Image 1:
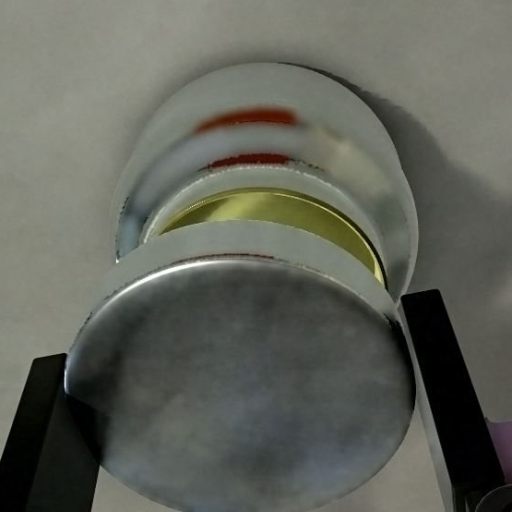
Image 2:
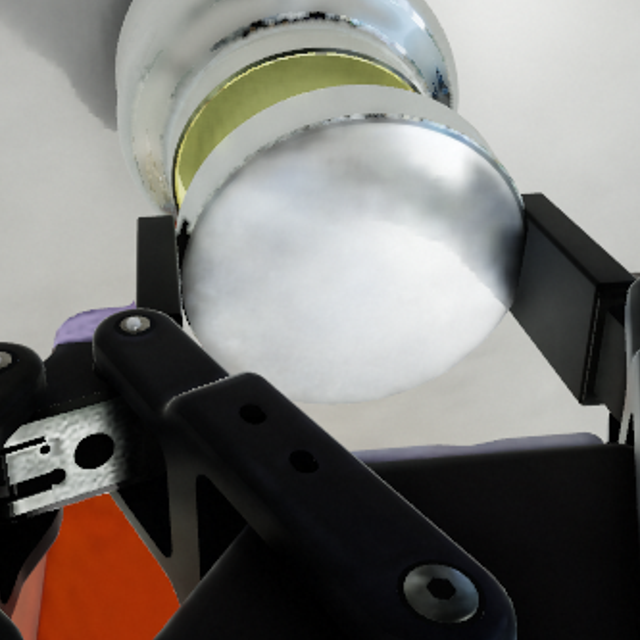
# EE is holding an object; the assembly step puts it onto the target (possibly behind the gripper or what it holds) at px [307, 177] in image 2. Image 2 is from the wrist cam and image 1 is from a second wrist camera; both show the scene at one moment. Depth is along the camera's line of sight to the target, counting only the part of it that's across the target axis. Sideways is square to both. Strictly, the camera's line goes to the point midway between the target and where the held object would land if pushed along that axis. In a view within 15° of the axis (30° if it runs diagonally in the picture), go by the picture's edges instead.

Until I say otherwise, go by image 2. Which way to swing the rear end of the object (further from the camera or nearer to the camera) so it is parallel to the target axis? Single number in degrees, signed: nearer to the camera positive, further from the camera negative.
-1
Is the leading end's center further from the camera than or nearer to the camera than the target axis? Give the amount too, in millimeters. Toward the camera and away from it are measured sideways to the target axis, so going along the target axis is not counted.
Further, 2.2 mm
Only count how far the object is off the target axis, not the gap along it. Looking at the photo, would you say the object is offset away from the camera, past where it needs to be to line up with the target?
Yes
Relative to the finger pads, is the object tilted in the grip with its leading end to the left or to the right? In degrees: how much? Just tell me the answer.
Left, 1 degree
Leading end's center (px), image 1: [242, 362]
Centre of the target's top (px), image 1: [260, 306]
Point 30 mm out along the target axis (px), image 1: [257, 397]
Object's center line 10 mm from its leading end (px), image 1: [240, 397]
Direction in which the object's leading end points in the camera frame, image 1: [0.01, -0.51, 0.86]
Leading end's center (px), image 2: [341, 237]
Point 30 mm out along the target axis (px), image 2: [335, 260]
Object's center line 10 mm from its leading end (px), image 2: [352, 267]
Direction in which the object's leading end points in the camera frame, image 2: [-0.07, -0.51, 0.86]
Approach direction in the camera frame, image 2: [-0.07, -0.53, 0.85]
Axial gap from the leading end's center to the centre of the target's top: 20.9 mm
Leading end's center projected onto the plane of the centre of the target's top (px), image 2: [321, 182]
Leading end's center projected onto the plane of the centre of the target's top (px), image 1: [246, 303]
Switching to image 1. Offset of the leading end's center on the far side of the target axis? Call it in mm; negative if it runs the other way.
-0.5
